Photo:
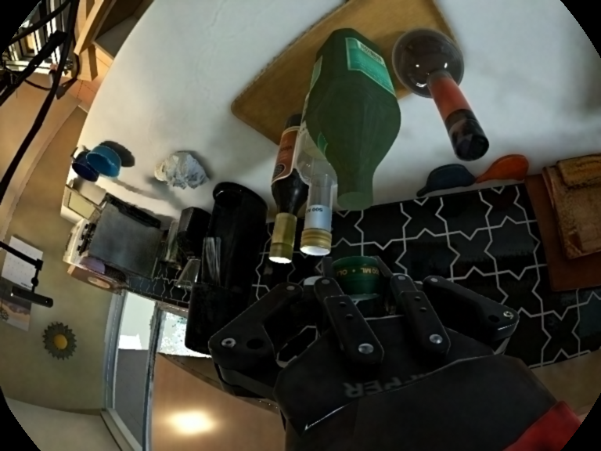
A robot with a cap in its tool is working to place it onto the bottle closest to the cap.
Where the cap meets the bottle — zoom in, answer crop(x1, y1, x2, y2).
crop(280, 180, 440, 340)
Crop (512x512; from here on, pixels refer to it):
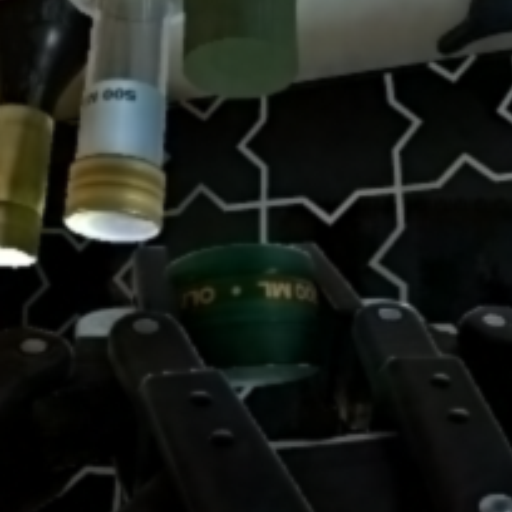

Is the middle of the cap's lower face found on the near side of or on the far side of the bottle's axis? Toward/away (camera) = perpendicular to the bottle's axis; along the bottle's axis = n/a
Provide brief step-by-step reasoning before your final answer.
Leading end at (238, 265), bottle at (240, 70)
Gap along the axis ≈ 40.6 mm
Pushed straight on, it lands at (242, 91)
Its miss has a component of 21.3 px to the far side
Scale that way ≈ 2.29 px/mm
Offset = 21.3 / 2.29 = 9.3 mm
Answer: Far side

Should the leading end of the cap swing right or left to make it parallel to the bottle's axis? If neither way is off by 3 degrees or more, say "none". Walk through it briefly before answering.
Leading end at (238, 265)
20 mm back along its center line: (244, 362)
If it were straight, that would be at (233, 362)
The difference has a component of 11.5 px right
At about 5.05 px/mm, that's 11.5 / 5.05 = 2.3 mm
Its rear end leans asin(2.3 / 20) = 7° that way, so its leading end points left
Answer: Right

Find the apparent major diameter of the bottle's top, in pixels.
117 px

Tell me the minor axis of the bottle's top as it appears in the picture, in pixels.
61 px

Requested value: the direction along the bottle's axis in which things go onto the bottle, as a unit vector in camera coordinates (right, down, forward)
[0.11, -0.90, 0.42]

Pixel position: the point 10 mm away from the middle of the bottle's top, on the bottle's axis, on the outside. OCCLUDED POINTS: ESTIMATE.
(240, 111)

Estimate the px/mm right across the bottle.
4.6

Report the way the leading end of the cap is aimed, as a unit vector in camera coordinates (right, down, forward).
[0.00, -0.90, 0.44]
